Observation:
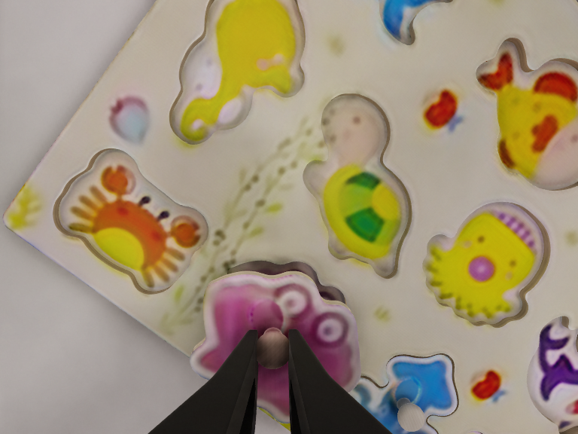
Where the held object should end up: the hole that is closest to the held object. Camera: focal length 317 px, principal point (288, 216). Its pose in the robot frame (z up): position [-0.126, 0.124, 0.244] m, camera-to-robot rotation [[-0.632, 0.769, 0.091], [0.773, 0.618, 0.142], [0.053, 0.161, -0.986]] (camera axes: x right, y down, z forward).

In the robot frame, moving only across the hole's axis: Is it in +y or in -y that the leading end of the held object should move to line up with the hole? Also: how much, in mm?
5.9 mm +y

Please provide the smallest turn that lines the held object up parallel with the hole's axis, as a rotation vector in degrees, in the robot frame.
[0, 0, 0]

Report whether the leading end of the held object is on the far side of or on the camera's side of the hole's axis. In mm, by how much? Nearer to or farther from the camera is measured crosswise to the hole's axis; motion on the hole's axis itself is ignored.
5.4 mm to the camera's side

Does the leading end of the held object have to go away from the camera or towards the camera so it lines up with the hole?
Away

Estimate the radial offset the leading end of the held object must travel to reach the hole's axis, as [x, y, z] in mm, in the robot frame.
[2.0, 5.9, 0.0]

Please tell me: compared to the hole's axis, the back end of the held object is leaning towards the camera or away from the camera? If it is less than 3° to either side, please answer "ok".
ok

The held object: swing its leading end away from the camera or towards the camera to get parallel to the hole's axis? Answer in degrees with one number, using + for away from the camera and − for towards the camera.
0

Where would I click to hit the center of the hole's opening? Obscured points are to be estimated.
(284, 318)

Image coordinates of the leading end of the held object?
(278, 340)

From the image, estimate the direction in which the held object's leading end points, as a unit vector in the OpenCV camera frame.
[-0.06, -0.16, 0.99]

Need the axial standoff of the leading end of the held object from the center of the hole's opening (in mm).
27.1

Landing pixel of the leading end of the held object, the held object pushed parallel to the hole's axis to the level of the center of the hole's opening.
(277, 307)
